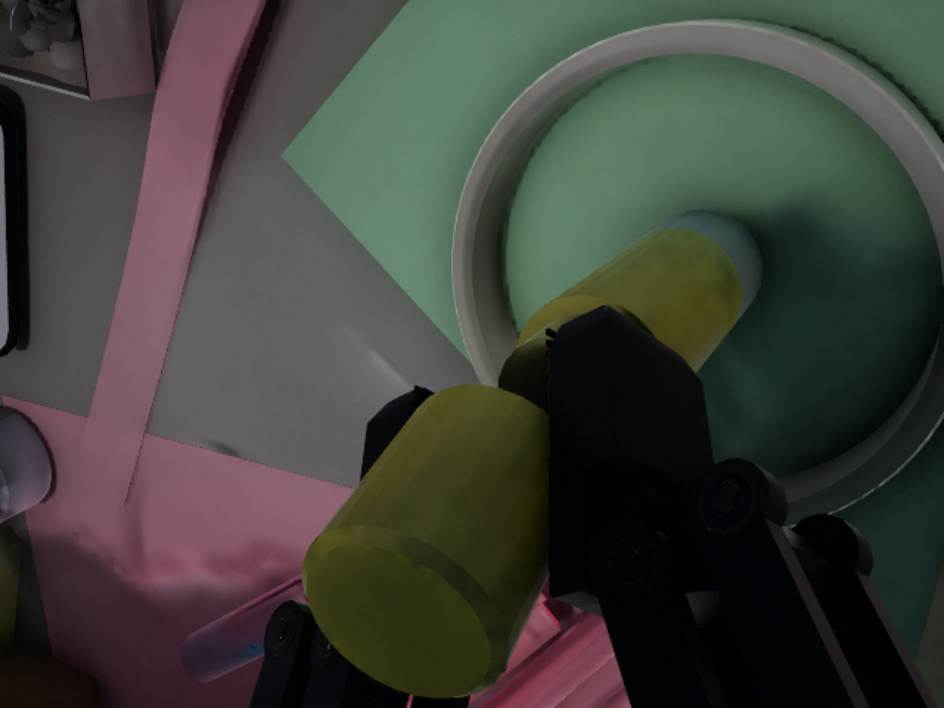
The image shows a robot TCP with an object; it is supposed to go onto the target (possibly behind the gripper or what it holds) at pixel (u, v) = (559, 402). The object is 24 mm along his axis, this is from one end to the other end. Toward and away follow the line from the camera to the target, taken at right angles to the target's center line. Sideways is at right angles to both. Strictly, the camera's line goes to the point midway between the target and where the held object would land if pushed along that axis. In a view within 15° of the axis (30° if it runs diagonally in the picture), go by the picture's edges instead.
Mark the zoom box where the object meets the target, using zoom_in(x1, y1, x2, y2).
zoom_in(290, 180, 740, 630)
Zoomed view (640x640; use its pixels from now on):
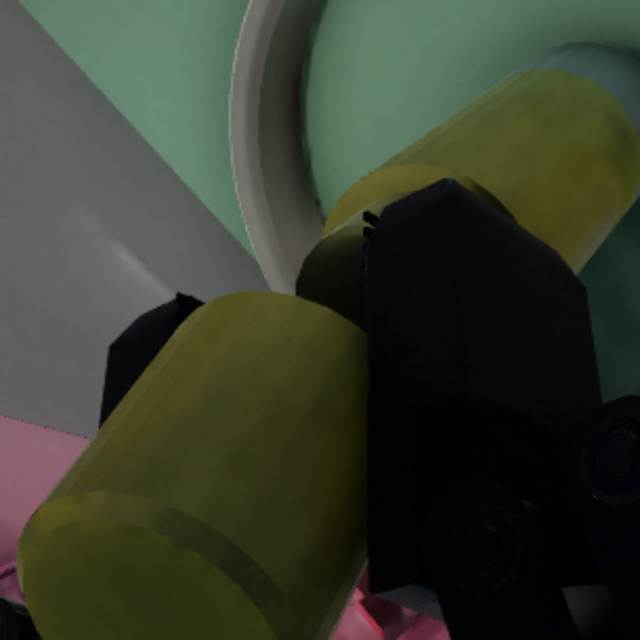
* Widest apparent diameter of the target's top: 197 px
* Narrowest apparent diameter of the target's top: 165 px
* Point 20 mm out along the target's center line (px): (274, 418)
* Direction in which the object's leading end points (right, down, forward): [0.39, -0.51, 0.77]
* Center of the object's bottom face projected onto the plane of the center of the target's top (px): (358, 340)
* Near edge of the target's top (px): (445, 256)
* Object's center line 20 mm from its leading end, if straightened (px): (153, 535)
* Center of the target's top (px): (382, 316)
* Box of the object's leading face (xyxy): [167, 291, 419, 510]
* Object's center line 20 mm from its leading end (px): (176, 588)
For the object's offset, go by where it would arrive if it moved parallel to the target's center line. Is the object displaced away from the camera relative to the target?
Yes
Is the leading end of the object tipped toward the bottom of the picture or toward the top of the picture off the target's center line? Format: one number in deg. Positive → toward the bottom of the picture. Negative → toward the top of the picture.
-10
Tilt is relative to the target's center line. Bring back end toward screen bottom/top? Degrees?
Toward screen top, 10°
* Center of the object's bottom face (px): (289, 405)
